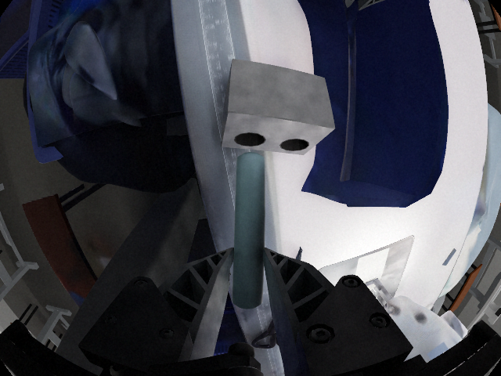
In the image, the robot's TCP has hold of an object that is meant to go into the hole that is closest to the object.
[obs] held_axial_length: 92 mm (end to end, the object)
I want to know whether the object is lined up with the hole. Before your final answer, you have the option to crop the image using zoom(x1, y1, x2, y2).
zoom(150, 80, 320, 250)
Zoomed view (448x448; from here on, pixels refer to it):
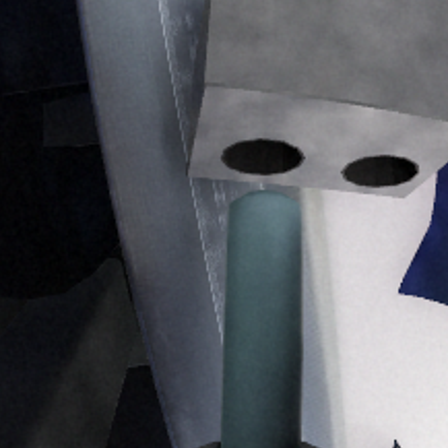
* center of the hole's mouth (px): (262, 158)
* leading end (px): (265, 198)
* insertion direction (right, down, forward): [0.01, -0.97, 0.23]
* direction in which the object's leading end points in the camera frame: [0.02, -0.97, 0.23]
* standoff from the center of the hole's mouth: 13.2 mm
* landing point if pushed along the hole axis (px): (265, 149)
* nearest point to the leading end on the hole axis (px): (262, 206)
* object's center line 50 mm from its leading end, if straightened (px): (263, 413)
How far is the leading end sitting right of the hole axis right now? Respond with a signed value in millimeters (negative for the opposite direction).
0.8
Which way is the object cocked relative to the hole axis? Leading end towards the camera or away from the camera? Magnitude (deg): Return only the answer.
towards, 0.2°
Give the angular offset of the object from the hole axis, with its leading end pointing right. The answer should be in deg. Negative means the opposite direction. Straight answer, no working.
0.8
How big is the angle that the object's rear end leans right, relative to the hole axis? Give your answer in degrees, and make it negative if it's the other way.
-0.8
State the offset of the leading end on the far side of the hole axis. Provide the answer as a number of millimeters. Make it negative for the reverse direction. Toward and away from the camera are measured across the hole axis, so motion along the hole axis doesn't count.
-4.8
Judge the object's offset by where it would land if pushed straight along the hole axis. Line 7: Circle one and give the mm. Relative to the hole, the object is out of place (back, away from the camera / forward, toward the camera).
Forward, toward the camera, 4.8 mm
